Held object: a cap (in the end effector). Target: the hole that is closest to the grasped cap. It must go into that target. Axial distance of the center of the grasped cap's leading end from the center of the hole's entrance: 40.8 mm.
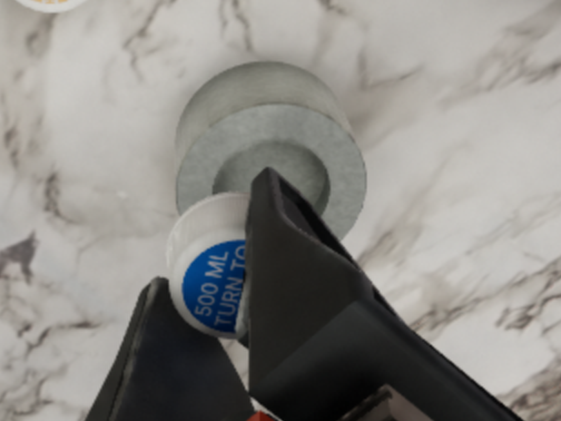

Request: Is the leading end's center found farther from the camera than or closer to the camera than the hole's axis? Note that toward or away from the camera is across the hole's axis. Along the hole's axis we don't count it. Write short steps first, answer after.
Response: Leading end at (234, 250), hole at (271, 193)
Gap along the axis ≈ 40.8 mm
Pushed straight in, it lands at (224, 170)
Its miss has a component of 30.4 px closer to the camera
Scale that way ≈ 3.3 px/mm
Offset = 30.4 / 3.3 = 9.2 mm
=> closer
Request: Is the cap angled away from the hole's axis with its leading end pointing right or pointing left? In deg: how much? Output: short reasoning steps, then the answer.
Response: Leading end at (234, 250)
10 mm back along its center line: (237, 275)
If it were straight, that would be at (237, 274)
The difference has a component of 0.0 px left
At about 4.56 px/mm, that's 0.0 / 4.56 = 0.0 mm
Its rear end leans asin(0.0 / 10) = 0° that way
=> 0 deg
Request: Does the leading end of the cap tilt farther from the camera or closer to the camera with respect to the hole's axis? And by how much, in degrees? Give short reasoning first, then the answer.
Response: If it were straight, the cap would be seen about 32° from end-on
It's seen about 33° from end-on
Its rear end leans 33 - 32 = 1° farther from the camera, so its leading end points closer to the camera
=> closer, 1 deg
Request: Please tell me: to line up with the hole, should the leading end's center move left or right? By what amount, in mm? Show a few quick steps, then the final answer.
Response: Leading end at (234, 250), hole at (271, 193)
Gap along the axis ≈ 40.8 mm
Pushed straight in, it lands at (224, 170)
Its miss has a component of 42.0 px left
Scale that way ≈ 3.72 px/mm
Offset = 42.0 / 3.72 = 11.3 mm
=> right, 11.3 mm
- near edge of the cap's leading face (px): (223, 191)
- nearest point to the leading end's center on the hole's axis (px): (288, 275)
